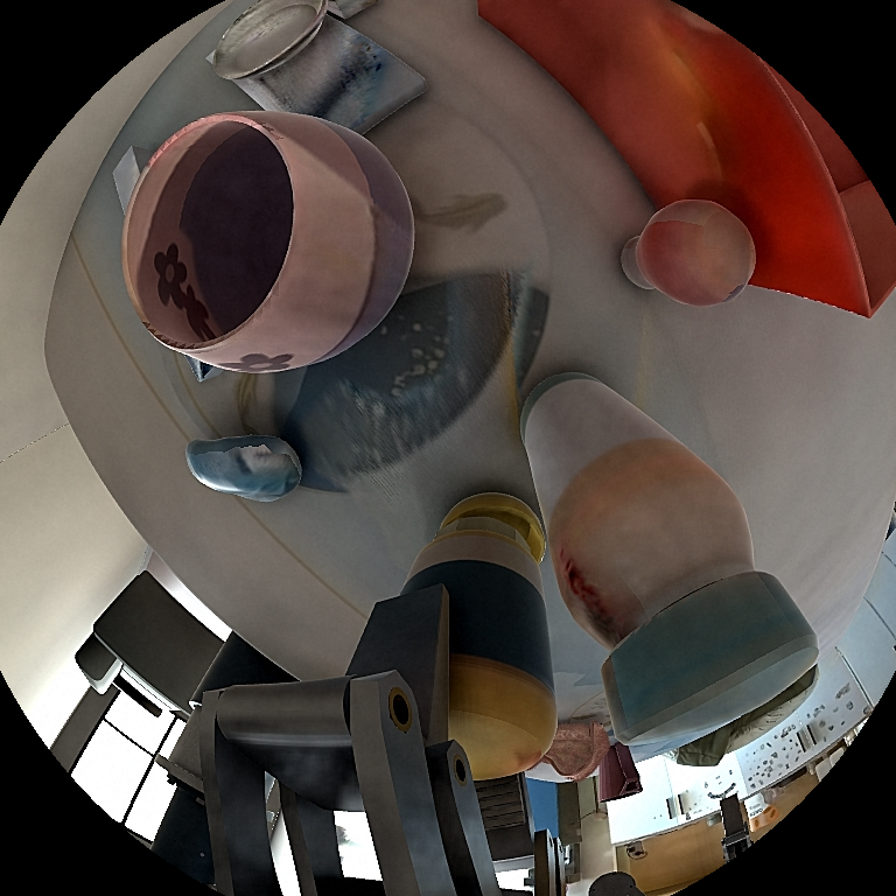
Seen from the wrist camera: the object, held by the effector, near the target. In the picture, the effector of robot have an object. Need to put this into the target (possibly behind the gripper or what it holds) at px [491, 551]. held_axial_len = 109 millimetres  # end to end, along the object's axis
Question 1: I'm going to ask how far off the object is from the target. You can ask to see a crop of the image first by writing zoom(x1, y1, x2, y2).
zoom(350, 450, 720, 820)
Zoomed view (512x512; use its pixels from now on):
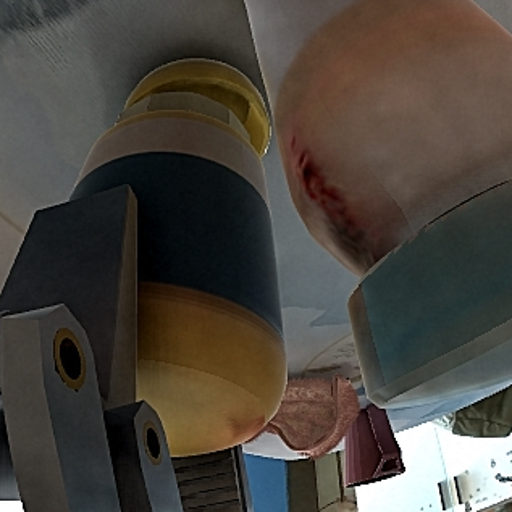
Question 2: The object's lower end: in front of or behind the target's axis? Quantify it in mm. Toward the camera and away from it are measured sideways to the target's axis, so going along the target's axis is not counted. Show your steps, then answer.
Leading end at [179, 152], target at [195, 140]
Gap along the axis ≈ 12.6 mm
Pushed straight in, it lands at [179, 131]
Its miss has a component of 8.4 px toward the viewer
Scale that way ≈ 1.88 px/mm
Offset = 8.4 / 1.88 = 4.5 mm
=> 4.5 mm in front
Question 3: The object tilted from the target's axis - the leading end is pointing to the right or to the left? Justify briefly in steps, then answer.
Leading end at [179, 152]
50 mm back along its center line: [165, 245]
If it were straight, that would be at [176, 261]
The difference has a component of 10.5 px to the left
At about 3.4 px/mm, that's 10.5 / 3.4 = 3.1 mm
Its back end leans asin(3.1 / 50) = 4° that way, so its leading end points to the right
=> right
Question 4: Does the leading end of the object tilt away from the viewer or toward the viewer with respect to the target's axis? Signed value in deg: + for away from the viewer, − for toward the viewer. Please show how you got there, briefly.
If it were straight, the object would be seen about 42° from end-on
It's seen about 34° from end-on
Its back end leans 42 - 34 = 8° toward the viewer, so its leading end points away from the viewer
=> 8
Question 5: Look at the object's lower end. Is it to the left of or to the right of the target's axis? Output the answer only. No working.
left
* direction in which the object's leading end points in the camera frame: [0.15, -0.26, 0.95]
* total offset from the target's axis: 7.8 mm
